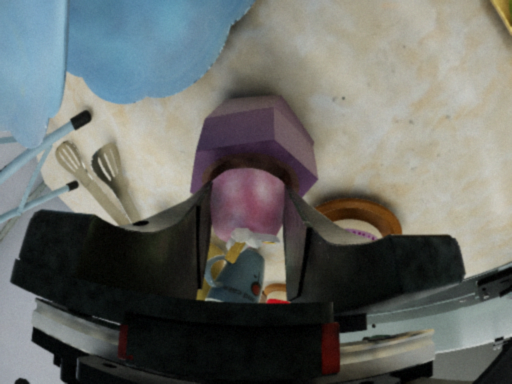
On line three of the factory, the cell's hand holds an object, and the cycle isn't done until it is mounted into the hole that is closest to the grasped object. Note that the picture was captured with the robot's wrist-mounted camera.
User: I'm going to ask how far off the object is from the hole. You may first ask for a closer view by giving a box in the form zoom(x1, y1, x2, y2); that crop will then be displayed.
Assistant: zoom(150, 130, 340, 320)
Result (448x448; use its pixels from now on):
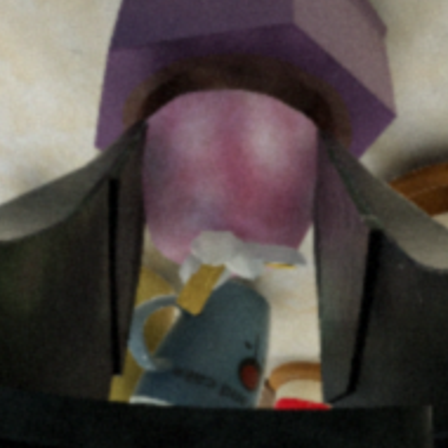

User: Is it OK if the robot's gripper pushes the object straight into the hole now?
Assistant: No. Swing the object's tail end 3° further from the camera, pivoting on its leading end. Then slide it straight in.
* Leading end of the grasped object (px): x=231, y=149
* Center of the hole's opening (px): x=236, y=133
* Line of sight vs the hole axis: 55°
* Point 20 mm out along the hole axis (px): x=232, y=192
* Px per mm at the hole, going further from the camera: 1.9
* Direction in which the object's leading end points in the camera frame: [0.04, -0.80, 0.60]
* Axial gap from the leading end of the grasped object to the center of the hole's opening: 5.9 mm
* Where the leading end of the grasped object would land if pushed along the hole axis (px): x=232, y=132
